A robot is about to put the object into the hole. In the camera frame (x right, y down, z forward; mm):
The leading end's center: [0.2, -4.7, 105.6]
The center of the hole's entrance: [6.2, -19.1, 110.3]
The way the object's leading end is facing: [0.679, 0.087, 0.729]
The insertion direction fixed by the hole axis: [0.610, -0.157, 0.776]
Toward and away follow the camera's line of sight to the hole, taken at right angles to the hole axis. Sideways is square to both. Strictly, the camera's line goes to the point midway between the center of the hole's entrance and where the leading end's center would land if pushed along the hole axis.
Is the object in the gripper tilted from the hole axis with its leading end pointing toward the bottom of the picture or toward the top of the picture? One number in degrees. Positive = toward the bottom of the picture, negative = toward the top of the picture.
14.1

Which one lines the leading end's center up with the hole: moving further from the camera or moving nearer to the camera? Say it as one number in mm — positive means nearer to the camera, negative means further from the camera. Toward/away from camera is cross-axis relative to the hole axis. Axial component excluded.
2.3

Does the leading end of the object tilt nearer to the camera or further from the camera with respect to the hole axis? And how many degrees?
Nearer, 4.5 degrees

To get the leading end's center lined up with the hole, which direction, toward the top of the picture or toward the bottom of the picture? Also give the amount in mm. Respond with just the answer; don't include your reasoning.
Up, 13.1 mm
